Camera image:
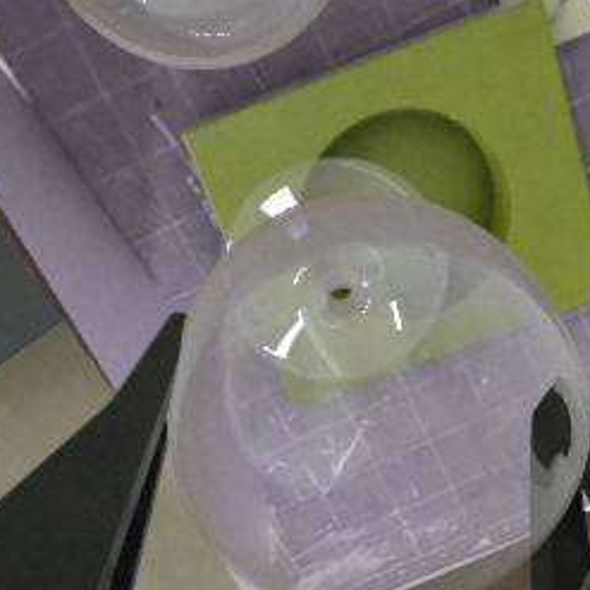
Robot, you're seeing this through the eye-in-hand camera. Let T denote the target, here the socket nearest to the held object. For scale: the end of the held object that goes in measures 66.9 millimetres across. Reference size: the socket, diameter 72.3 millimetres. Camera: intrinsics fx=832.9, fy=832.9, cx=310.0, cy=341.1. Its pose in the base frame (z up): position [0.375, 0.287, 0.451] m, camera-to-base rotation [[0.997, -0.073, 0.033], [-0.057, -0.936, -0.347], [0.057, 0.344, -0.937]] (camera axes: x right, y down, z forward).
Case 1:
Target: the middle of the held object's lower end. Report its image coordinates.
[334, 273]
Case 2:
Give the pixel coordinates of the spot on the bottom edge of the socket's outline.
[401, 320]
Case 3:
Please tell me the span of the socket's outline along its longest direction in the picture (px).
218
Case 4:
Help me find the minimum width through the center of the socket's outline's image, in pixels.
206
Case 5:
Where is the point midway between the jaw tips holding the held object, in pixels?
[370, 365]
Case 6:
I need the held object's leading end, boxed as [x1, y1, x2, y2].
[217, 156, 448, 380]
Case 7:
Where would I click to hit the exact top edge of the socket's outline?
[409, 108]
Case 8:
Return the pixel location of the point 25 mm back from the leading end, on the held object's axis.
[342, 300]
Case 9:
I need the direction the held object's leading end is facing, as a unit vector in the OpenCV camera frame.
[-0.06, -0.36, 0.93]
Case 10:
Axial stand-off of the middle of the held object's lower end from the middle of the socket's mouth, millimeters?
Hard to tell from this far: about 38 to 68 mm. A closer look would settle it.
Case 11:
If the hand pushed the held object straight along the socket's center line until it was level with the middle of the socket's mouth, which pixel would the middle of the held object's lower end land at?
[323, 238]
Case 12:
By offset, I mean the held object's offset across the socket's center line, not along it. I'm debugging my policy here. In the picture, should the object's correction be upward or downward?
Upward
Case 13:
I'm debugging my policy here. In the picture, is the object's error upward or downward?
Downward
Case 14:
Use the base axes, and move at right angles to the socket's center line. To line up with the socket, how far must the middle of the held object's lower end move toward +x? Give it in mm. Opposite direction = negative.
+28.0
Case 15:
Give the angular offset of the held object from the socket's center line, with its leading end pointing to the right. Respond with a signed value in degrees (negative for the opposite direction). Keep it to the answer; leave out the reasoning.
0
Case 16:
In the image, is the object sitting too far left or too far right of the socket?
Left
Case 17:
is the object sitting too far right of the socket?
no
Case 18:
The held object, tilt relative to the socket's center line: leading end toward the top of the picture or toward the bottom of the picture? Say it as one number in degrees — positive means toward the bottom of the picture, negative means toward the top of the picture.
-1
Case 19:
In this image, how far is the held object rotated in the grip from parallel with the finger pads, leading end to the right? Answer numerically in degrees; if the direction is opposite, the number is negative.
-1
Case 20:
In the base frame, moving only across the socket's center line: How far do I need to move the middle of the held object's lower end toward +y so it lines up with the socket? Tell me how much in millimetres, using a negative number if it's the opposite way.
+4.7
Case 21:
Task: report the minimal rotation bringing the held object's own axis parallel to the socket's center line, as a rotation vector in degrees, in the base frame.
[-1, 0, 0]
